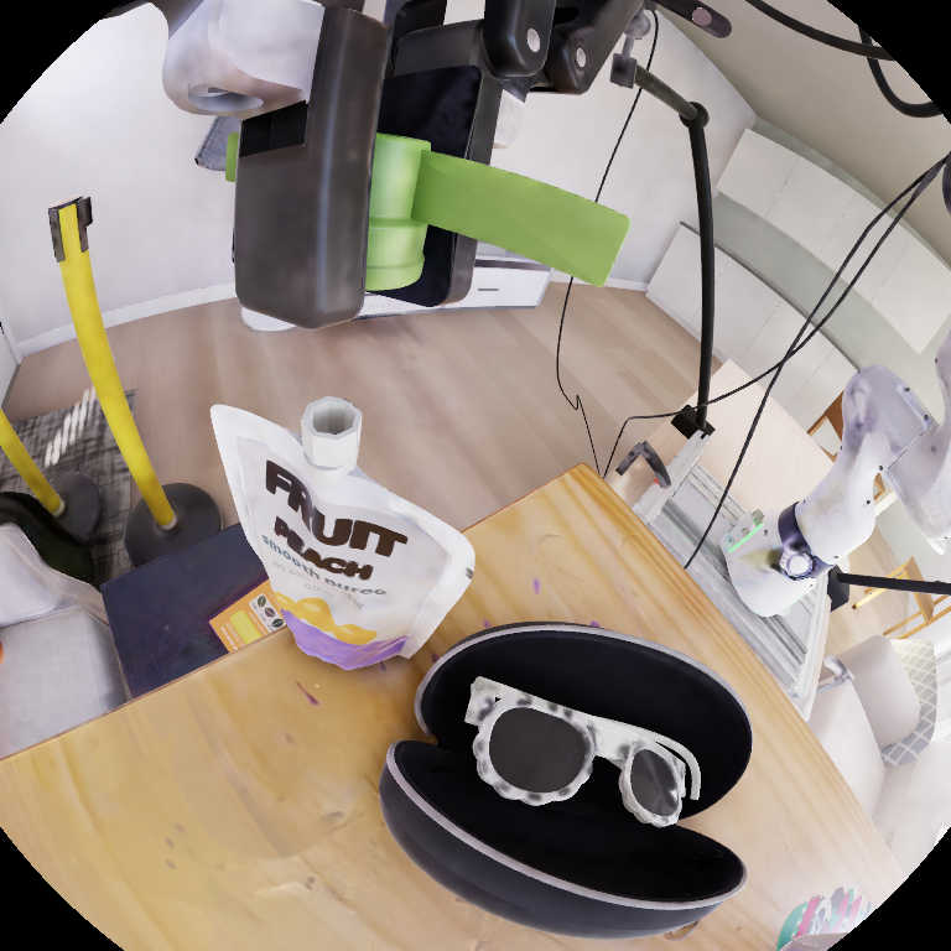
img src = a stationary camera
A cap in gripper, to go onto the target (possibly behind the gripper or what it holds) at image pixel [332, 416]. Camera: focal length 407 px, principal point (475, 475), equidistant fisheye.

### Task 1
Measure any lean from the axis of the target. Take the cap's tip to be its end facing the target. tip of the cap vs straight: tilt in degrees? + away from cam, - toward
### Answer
-4°

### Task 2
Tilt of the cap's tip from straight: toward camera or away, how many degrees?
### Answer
Toward, 4°

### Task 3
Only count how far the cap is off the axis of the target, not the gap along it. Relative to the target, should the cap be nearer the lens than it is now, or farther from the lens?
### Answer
Farther

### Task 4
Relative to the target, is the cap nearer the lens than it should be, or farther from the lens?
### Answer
Nearer
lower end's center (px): (359, 268)
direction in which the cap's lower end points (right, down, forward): [-0.25, 0.66, 0.71]
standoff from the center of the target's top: 33 mm
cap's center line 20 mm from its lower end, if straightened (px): (384, 134)
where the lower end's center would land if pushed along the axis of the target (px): (342, 426)
